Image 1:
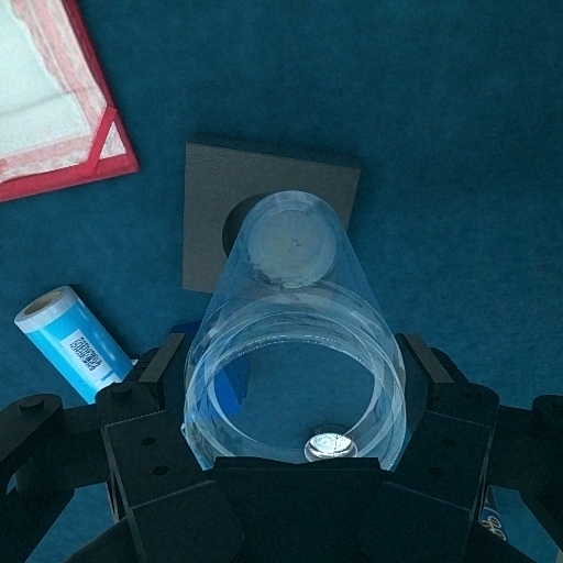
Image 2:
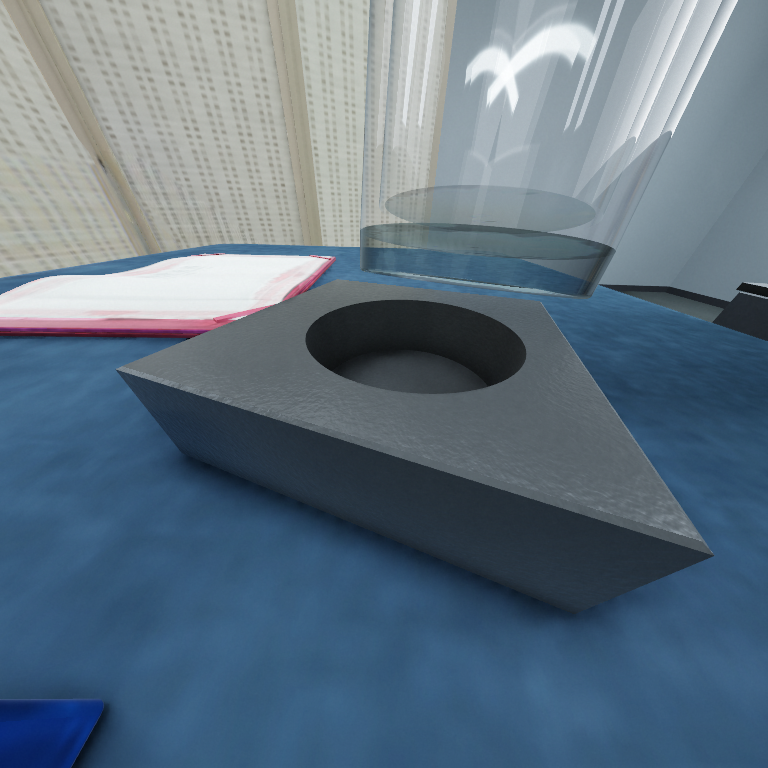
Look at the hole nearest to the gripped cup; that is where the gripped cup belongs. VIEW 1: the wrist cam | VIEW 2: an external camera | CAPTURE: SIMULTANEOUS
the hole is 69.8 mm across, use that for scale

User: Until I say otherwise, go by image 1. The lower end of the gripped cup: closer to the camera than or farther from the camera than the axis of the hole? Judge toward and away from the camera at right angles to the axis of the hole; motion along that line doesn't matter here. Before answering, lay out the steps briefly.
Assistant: Image 1: leading end at [291, 239], hole at [272, 241]
Image 2: leading end at [462, 282], hole at [412, 329]
Let g be the gap along the axis, d the offset away from image 1's camera, and s the offset to the right in image 1
s ≈ 12.9 mm
In image 1 it looks -3.2 mm out along the axis: 0.43 g + 0.9 d - 0.04 s = -3.2
In image 2 it looks 16.0 mm out along the axis: 0.92 g - 0.38 d - 0.07 s = 16.0
Solving: g = 14.3 mm, d = -9.8 mm
Answer: Closer
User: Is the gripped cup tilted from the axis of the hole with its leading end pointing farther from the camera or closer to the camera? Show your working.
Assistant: Leading end at [291, 239]
50 mm back along its center line: [292, 264]
If it were straight, that would be at [288, 278]
The difference has a component of 13.7 px closer to the camera
At about 1.58 px/mm, that's 13.7 / 1.58 = 8.7 mm
Its tail end leans asin(8.7 / 50) = 10° that way, so its leading end points farther from the camera
Answer: Farther
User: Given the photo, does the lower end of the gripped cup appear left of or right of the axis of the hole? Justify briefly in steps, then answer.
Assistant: Leading end at [291, 239], hole at [272, 241]
Gap along the axis ≈ 14.3 mm
Pushed straight in, it lands at [292, 230]
Its miss has a component of 18.8 px right
Scale that way ≈ 1.46 px/mm
Offset = 18.8 / 1.46 = 12.9 mm
Answer: Right
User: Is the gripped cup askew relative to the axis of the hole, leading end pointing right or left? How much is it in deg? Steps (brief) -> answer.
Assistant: Leading end at [291, 239]
50 mm back along its center line: [292, 264]
If it were straight, that would be at [288, 278]
The difference has a component of 2.5 px right
At about 1.81 px/mm, that's 2.5 / 1.81 = 1.4 mm
Its tail end leans asin(1.4 / 50) = 2° that way, so its leading end points left
Answer: Left, 2°
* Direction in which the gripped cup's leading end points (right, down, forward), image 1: [0.01, -0.35, 0.94]
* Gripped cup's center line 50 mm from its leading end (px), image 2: [521, 38]
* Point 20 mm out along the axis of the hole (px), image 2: [418, 264]
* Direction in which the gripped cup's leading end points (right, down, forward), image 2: [-0.10, 0.88, 0.45]
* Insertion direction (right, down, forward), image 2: [-0.02, 0.81, 0.59]
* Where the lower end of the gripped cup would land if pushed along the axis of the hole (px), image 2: [453, 324]
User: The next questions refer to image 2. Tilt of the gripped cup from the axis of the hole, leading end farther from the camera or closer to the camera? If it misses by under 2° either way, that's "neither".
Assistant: Closer
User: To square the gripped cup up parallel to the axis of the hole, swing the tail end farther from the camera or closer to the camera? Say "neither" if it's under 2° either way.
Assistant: Closer
